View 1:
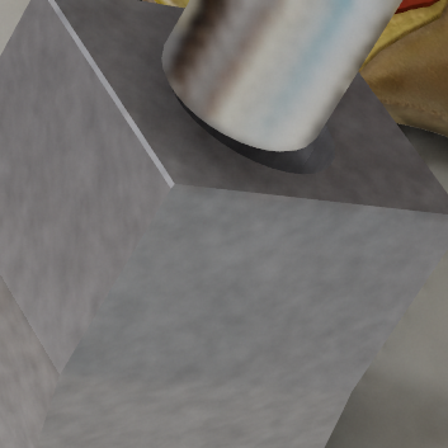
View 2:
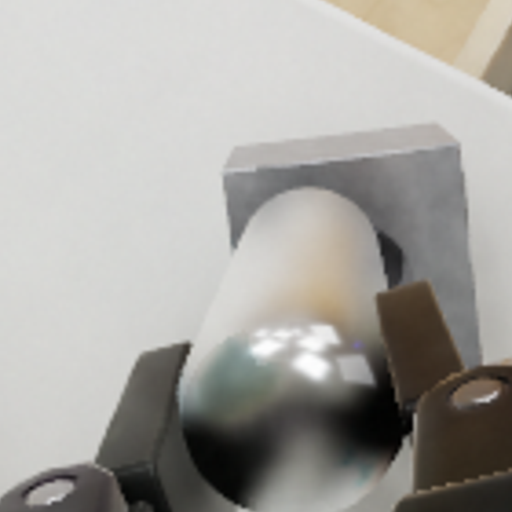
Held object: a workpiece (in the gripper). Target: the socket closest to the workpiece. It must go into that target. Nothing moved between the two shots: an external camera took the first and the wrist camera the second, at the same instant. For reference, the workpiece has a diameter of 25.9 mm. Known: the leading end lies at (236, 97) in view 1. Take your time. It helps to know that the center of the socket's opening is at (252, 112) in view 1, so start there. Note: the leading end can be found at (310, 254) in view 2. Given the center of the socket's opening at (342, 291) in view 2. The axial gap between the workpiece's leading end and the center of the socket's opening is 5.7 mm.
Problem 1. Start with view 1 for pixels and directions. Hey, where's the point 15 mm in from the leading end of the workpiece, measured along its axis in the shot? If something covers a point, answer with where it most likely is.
(284, 18)
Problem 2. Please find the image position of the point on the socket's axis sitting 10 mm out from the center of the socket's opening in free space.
(284, 60)
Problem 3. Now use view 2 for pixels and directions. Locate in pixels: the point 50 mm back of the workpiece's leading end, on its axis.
(302, 326)
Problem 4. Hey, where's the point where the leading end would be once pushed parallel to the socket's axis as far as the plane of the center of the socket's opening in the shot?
(309, 247)
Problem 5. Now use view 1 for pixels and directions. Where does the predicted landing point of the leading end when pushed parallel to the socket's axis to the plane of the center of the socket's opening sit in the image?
(218, 128)
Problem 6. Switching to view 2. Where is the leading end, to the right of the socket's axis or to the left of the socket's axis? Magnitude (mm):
Left, 6 mm
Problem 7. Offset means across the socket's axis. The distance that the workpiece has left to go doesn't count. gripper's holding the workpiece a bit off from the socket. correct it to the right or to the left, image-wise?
to the right
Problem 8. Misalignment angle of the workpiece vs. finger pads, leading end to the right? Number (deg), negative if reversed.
0
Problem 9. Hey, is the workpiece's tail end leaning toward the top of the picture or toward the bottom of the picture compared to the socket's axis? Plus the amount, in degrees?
Up, 1 degree
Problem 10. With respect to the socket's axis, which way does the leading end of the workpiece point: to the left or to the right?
Right
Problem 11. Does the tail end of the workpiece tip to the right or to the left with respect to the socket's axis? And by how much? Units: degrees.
Left, 2 degrees
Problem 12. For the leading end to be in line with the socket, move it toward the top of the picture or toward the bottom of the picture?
Down
